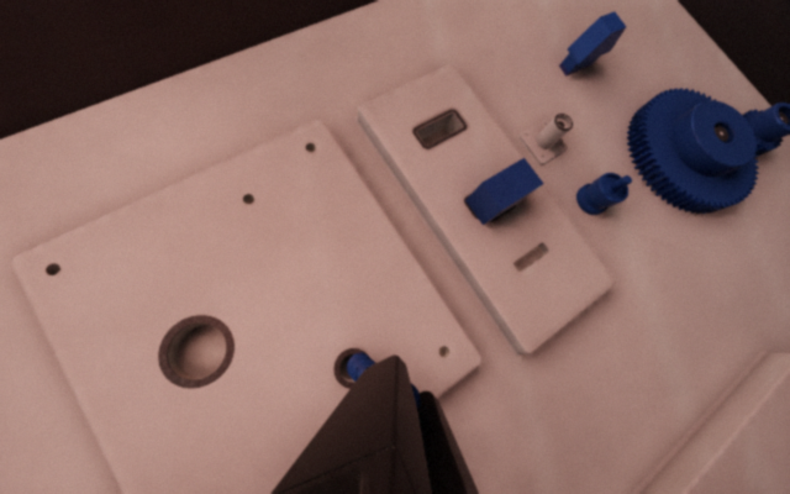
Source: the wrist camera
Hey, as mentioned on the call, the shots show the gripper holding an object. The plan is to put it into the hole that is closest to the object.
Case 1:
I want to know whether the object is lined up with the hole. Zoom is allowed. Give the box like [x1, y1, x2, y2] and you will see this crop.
[290, 280, 420, 410]
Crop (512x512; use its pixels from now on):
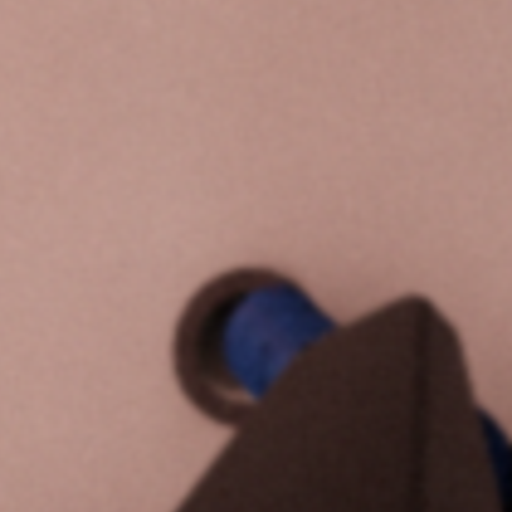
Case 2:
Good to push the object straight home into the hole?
Not yet. Swing the object's tail end 19° to the left and 19° toward the top of the picture, pivoting on its leading end. Move the object 1.3 mm to the left and 1.3 mm toward the bottom of the picture. Then slide it straight in.
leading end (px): [268, 332]
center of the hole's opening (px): [249, 346]
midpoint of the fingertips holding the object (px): [417, 396]
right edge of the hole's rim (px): [302, 346]
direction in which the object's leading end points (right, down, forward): [-0.46, -0.10, 0.88]
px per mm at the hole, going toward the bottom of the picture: 12.6
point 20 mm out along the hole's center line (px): [264, 364]
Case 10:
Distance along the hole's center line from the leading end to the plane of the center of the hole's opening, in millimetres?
Can't tell exactly from nearly end-on: about 0 to 8 mm. A look from the side would settle it.
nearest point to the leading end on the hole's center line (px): [252, 350]
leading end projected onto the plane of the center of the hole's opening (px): [265, 329]
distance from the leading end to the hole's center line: 1.8 mm
